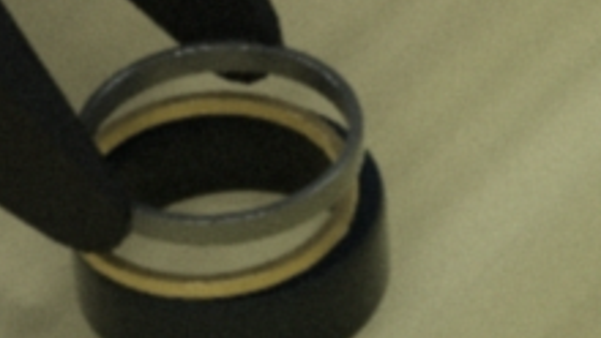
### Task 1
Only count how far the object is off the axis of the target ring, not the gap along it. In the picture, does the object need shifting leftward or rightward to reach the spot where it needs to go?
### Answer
It needs shifting leftward.

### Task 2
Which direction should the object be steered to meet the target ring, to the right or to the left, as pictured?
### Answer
It should be steered to the left.

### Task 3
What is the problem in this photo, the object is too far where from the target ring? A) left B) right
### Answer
B
